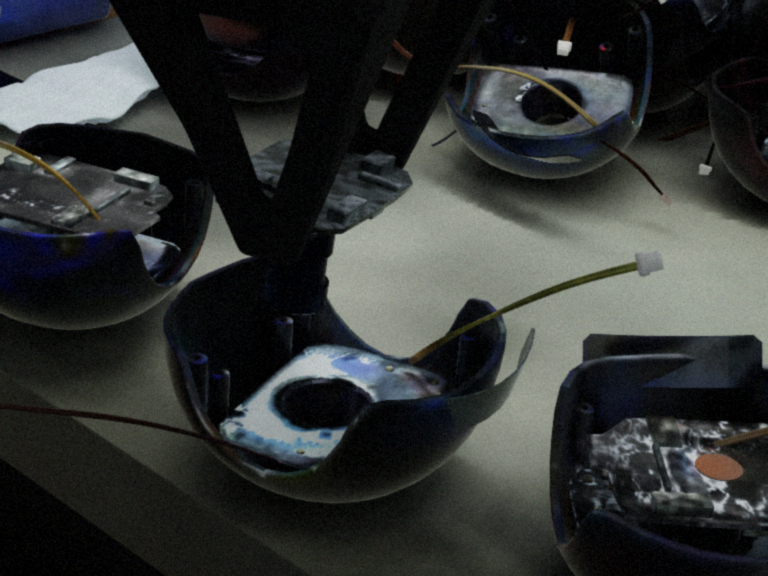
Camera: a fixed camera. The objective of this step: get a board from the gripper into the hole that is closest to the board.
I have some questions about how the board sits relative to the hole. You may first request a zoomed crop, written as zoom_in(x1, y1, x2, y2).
zoom_in(150, 180, 420, 450)
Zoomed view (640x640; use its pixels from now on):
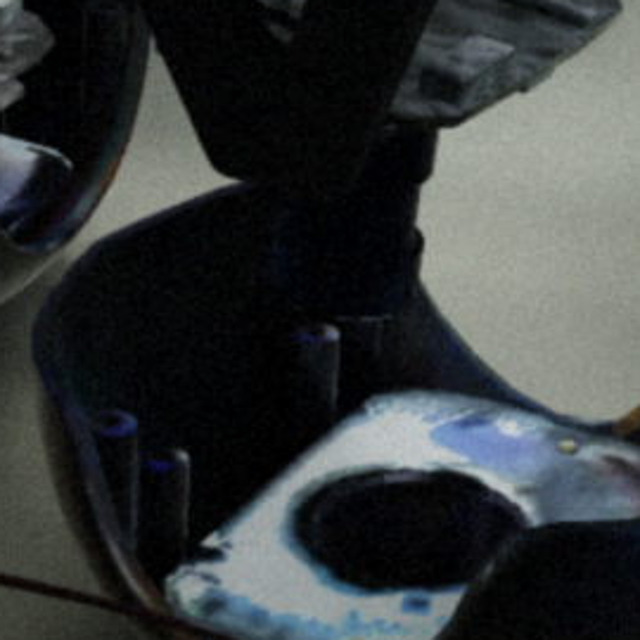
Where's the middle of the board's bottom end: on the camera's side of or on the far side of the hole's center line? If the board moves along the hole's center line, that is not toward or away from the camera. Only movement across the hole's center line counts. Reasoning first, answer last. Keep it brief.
Lower end at (341, 286), hole at (423, 526)
Gap along the axis ≈ 27.2 mm
Pushed straight in, it lands at (327, 505)
Its miss has a component of 14.0 px away from the camera
Scale that way ≈ 4.7 px/mm
Offset = 14.0 / 4.7 = 3.0 mm
Answer: Far side
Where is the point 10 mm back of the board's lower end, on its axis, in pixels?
(353, 203)
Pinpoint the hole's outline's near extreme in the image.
(420, 584)
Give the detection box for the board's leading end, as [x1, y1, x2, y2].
[266, 251, 416, 322]
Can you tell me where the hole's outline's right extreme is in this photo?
(532, 534)
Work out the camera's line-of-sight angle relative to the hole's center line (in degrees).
59 degrees
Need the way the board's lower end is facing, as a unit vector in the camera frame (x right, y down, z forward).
[-0.15, 0.88, 0.45]
